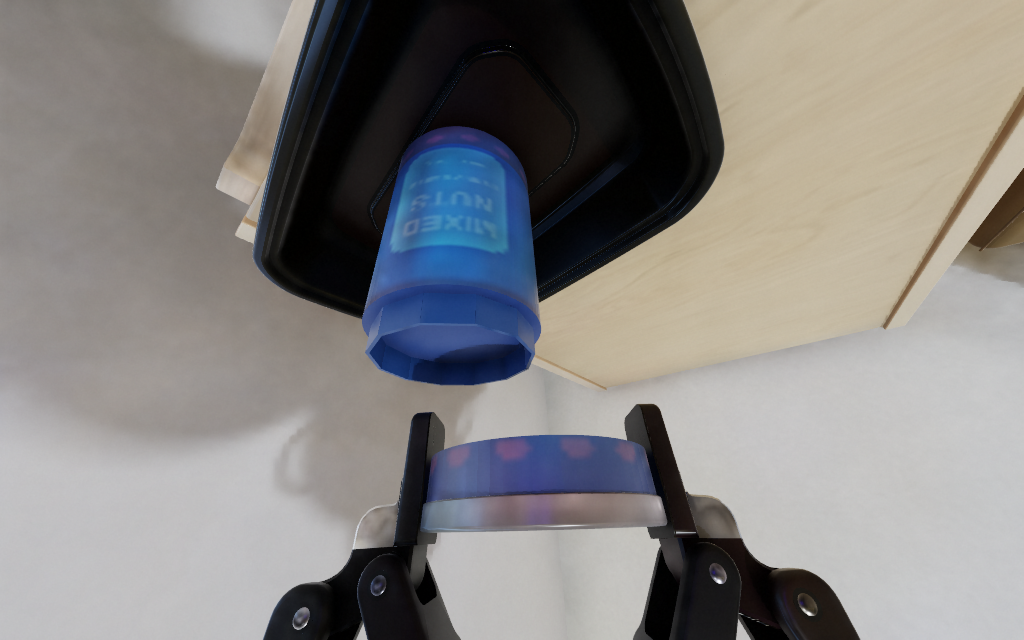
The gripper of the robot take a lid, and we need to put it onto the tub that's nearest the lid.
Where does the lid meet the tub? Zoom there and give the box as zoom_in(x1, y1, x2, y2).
zoom_in(270, 40, 870, 640)
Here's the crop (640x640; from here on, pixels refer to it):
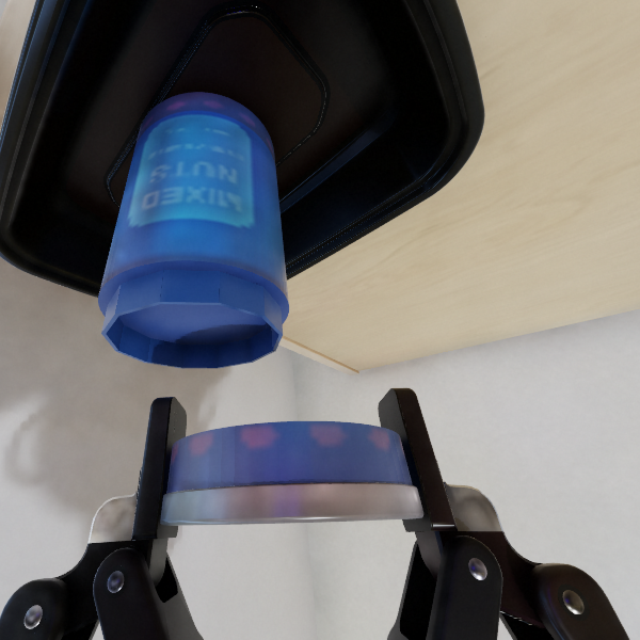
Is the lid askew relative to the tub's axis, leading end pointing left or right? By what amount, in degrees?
1.1° right
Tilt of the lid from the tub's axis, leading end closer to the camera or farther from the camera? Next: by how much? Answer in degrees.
5.4° farther
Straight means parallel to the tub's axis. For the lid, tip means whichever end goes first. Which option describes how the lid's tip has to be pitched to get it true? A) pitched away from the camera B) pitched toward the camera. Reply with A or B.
B
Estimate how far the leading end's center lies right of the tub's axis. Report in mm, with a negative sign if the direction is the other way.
+31.1
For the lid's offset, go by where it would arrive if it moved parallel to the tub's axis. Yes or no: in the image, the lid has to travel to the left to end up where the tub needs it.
Yes
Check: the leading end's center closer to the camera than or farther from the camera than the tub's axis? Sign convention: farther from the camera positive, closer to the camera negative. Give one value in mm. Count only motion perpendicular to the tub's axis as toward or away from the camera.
+1.0
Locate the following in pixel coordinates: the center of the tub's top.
(196, 343)
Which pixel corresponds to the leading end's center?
(284, 448)
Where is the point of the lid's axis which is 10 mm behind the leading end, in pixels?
(286, 482)
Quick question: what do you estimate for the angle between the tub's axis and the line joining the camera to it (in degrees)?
68.9
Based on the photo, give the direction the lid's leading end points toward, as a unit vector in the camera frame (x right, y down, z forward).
[-0.02, -0.82, 0.57]
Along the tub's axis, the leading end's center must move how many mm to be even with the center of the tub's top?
37.4 mm
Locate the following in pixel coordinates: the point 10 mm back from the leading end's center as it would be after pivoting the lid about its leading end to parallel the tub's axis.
(286, 482)
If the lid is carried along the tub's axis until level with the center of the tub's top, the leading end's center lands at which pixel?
(276, 343)
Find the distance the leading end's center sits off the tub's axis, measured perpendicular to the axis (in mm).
31.1
